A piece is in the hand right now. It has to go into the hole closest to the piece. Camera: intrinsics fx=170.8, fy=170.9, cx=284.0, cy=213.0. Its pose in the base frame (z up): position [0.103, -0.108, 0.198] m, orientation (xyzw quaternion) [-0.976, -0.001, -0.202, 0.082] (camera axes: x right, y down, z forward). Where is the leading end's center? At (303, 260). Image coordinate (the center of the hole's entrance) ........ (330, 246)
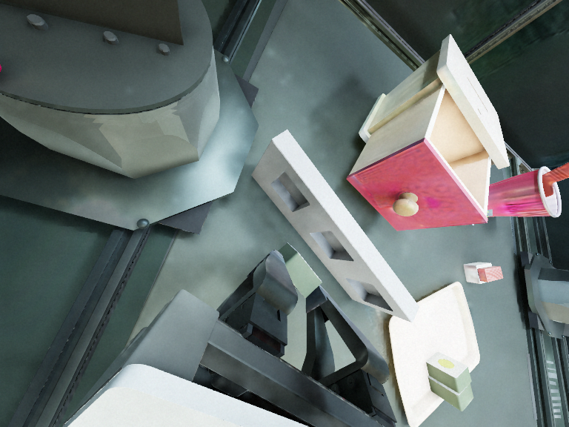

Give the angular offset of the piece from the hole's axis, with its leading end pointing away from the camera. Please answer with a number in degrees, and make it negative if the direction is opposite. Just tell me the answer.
-14
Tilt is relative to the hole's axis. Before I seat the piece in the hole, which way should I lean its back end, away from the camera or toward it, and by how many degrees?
Toward the camera, by 14 degrees.
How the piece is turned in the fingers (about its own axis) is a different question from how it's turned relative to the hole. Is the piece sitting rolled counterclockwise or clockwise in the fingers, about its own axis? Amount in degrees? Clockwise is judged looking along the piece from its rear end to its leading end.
Clockwise, 1°
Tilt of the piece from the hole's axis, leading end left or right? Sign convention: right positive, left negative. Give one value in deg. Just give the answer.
8
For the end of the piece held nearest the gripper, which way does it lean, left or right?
left
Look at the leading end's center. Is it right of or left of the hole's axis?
Left
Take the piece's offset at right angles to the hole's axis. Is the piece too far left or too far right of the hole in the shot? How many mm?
Left, 10.6 mm
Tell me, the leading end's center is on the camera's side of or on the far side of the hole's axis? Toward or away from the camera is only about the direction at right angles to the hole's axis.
Camera's side
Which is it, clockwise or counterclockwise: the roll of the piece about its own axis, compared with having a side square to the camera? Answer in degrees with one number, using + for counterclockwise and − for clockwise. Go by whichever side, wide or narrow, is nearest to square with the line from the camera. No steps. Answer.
-28
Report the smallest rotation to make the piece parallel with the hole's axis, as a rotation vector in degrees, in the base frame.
[-10, 12, 0]
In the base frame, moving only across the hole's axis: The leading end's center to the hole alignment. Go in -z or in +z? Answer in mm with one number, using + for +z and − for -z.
-3.3
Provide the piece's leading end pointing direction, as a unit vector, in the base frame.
[0.73, 0.62, 0.28]
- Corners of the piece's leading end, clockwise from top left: (287, 241), (298, 252), (323, 283), (307, 267)
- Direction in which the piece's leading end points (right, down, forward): [0.76, -0.63, 0.14]
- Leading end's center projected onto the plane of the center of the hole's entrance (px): (324, 236)
